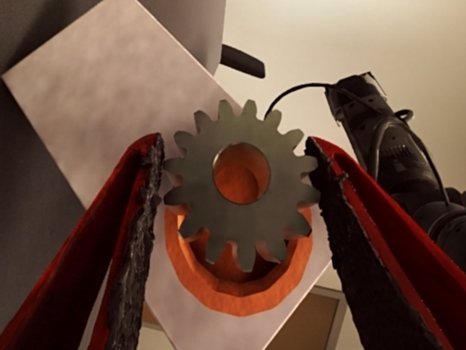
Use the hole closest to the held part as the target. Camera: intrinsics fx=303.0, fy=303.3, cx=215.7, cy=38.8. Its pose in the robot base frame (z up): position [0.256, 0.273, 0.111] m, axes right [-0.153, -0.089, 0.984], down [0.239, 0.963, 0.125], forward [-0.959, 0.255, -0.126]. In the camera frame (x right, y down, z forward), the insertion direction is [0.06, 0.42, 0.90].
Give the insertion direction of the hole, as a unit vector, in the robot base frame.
[-0.77, 0.63, 0.00]
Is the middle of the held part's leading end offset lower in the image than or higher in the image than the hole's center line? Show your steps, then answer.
Leading end at (236, 188), hole at (237, 220)
Gap along the axis ≈ 14.8 mm
Pushed straight in, it lands at (236, 187)
Its miss has a component of 33.3 px toward the top of the picture
Scale that way ≈ 3.06 px/mm
Offset = 33.3 / 3.06 = 10.9 mm
So: Higher
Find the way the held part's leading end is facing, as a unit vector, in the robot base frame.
[-0.65, 0.76, -0.03]
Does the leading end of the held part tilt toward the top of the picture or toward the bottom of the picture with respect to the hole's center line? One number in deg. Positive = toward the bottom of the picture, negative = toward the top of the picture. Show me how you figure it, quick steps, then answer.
Leading end at (236, 188)
20 mm back along its center line: (240, 175)
If it were straight, that would be at (235, 189)
The difference has a component of 13.6 px toward the top of the picture
At about 3.97 px/mm, that's 13.6 / 3.97 = 3.4 mm
Its back end leans asin(3.4 / 20) = 10° that way, so its leading end points toward the bottom of the picture
So: +10
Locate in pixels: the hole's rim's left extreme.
(177, 220)
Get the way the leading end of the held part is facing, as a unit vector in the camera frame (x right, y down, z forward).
[0.00, 0.57, 0.82]
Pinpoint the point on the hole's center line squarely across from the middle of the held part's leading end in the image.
(237, 226)
